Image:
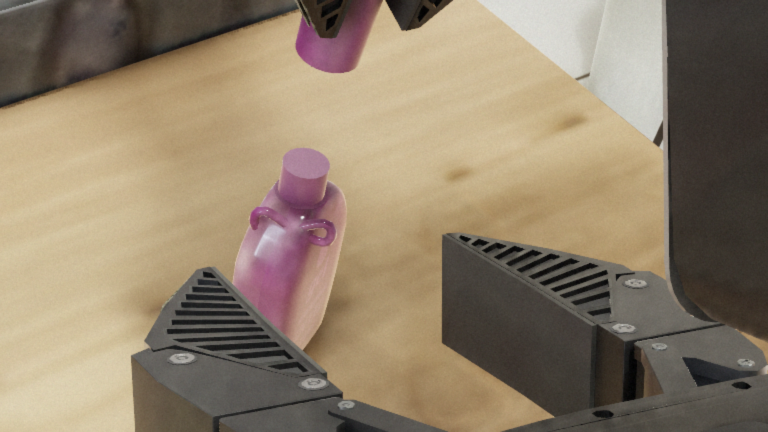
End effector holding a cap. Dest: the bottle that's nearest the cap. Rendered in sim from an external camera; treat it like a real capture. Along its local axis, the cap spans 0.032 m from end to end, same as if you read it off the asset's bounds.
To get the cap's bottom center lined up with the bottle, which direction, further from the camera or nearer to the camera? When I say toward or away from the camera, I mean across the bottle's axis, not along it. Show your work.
Bottom at [327, 53], bottle at [306, 163]
Gap along the axis ≈ 31.4 mm
Pushed straight on, it lands at [308, 159]
Its miss has a component of 4.1 px further from the camera
Scale that way ≈ 2.64 px/mm
Offset = 4.1 / 2.64 = 1.6 mm
=> Nearer
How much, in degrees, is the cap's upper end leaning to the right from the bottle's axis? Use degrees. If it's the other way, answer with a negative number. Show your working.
Bottom at [327, 53]
10 mm back along its center line: [338, 18]
If it were straight, that would be at [333, 17]
The difference has a component of 4.5 px to the right
At about 4.49 px/mm, that's 4.5 / 4.49 = 1.0 mm
Its upper end leans asin(1.0 / 10) = 6° that way, so its bottom points to the left
=> 6
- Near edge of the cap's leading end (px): [323, 73]
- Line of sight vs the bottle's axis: 50 degrees
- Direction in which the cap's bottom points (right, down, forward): [-0.27, 0.71, 0.65]
